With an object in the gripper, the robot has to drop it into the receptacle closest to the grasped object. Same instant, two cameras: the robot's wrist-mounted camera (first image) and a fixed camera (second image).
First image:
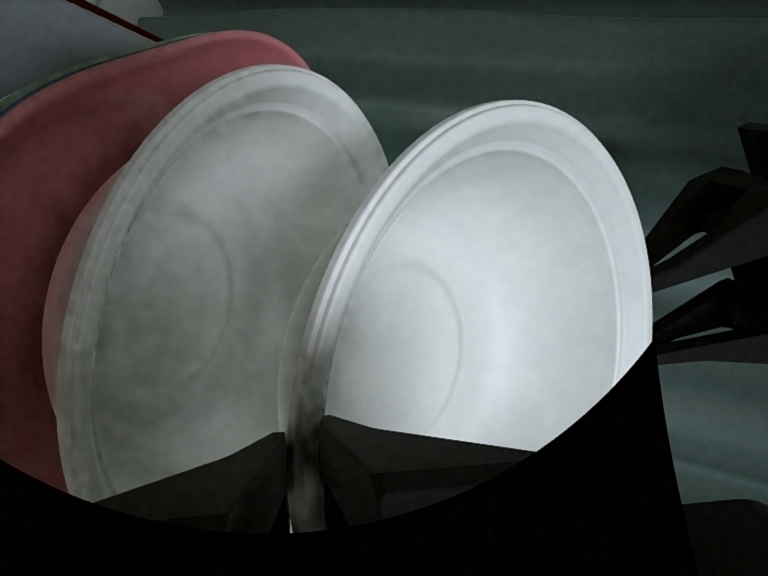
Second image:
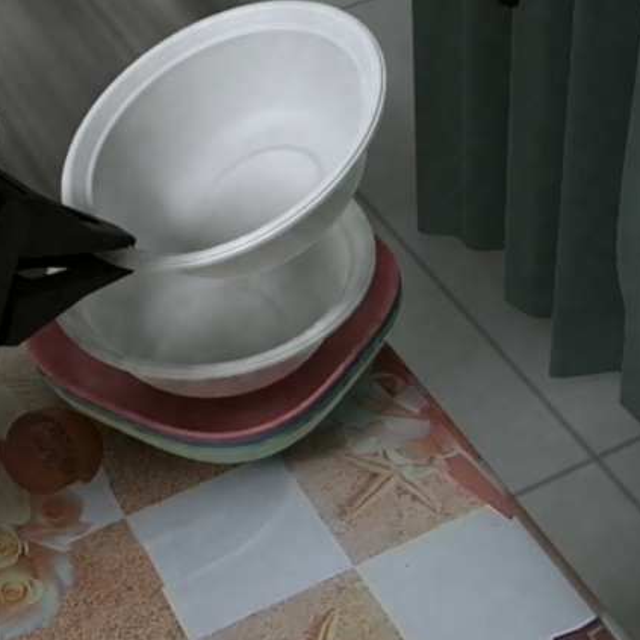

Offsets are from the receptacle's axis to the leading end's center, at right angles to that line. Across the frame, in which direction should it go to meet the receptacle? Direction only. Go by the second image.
left
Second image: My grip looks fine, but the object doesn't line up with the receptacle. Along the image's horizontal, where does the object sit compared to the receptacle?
To the right of it.
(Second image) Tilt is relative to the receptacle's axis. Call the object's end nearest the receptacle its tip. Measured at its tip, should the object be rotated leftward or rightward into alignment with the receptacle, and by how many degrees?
Leftward, 18°
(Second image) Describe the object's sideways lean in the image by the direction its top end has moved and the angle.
Left, 18°
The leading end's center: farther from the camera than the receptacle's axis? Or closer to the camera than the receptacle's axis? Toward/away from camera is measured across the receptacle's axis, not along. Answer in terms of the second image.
Farther
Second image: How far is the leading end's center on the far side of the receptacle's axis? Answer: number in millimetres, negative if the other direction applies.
5.2
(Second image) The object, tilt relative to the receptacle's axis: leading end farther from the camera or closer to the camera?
Farther
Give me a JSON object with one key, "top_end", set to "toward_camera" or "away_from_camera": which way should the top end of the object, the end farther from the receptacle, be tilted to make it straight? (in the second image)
{"top_end": "away_from_camera"}
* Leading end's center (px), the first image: (395, 357)
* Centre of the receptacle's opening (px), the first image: (289, 334)
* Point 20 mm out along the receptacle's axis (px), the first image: (354, 350)
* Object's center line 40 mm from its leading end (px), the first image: (512, 388)
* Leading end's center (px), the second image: (259, 199)
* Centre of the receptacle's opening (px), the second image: (209, 254)
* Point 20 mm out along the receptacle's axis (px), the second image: (203, 217)
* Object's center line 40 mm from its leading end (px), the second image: (218, 131)
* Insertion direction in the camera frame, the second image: [0.09, 0.69, 0.72]
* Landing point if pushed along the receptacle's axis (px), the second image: (264, 238)
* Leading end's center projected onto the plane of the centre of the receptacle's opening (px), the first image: (332, 342)
